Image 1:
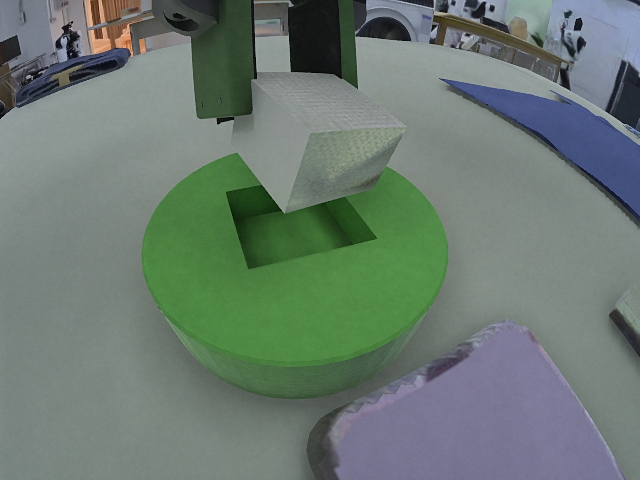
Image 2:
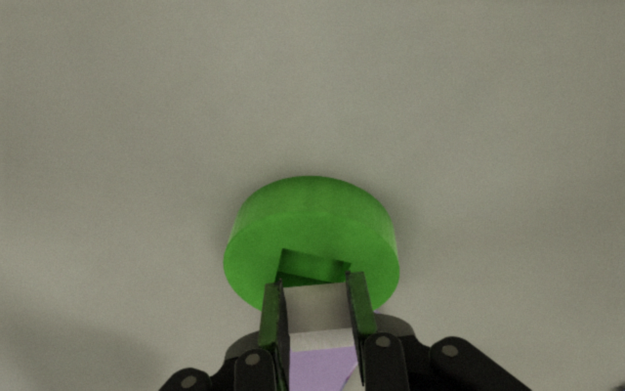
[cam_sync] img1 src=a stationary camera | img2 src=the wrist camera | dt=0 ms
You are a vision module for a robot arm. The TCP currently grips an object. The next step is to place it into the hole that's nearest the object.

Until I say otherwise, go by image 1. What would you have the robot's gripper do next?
Tilt the object's rear end 14 degrees left and 7 degrees to the far side, pivoting on its leading end. Twist it 16 degrees clockwise, as seen from its rear end. Shift the object 2.2 mm left and 4.0 mm to the near side. Then slide it straight in.
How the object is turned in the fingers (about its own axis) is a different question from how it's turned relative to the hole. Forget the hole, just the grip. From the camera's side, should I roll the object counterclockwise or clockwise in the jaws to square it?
counterclockwise
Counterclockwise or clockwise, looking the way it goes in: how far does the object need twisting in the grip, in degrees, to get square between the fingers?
counterclockwise, 3 degrees
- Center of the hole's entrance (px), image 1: [294, 212]
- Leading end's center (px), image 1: [302, 164]
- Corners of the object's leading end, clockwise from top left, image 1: [231, 143], [318, 131], [373, 188], [280, 215]
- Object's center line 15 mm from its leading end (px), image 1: [319, 116]
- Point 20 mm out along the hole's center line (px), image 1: [294, 149]
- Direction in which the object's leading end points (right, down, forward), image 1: [-0.30, 0.61, 0.74]
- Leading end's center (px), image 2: [316, 296]
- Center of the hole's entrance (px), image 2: [310, 276]
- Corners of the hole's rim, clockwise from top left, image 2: [282, 248], [354, 263], [334, 301], [270, 288]
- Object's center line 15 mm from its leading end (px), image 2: [319, 328]
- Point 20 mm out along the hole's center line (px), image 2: [307, 311]
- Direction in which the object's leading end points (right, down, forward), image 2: [-0.09, -0.79, 0.60]
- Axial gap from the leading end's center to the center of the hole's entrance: 13.3 mm
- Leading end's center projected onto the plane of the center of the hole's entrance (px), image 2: [318, 274]
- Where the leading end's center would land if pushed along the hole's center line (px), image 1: [302, 204]
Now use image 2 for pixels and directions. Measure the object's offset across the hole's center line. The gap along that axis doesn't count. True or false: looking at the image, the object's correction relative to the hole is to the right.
False
